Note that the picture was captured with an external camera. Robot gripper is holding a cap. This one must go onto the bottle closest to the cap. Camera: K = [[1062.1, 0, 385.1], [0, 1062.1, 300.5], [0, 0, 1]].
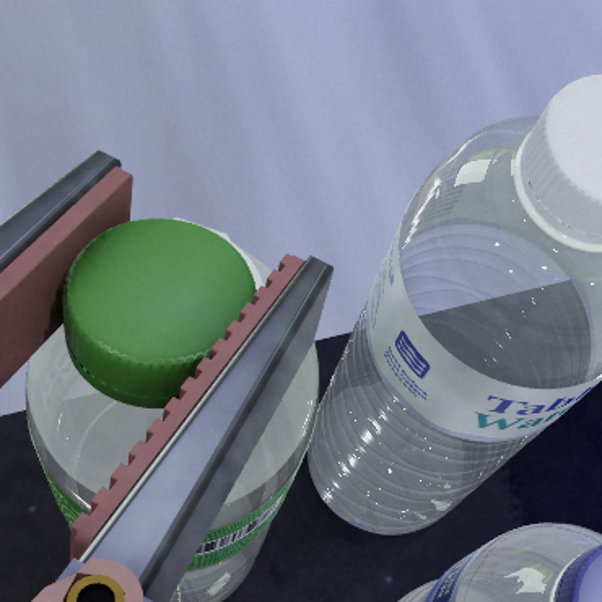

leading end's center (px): x=160, y=330
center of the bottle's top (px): x=180, y=279
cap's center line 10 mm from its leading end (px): x=162, y=292
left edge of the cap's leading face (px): x=64, y=327
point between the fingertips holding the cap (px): x=199, y=258
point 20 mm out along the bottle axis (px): x=182, y=227
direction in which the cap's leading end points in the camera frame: [-0.19, 0.60, 0.78]
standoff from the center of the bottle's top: 8.7 mm
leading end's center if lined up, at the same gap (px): x=181, y=258

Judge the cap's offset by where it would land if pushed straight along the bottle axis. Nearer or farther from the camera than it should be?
nearer

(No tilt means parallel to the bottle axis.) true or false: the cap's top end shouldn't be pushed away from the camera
true

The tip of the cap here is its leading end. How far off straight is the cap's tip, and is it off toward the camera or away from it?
14°, toward the camera
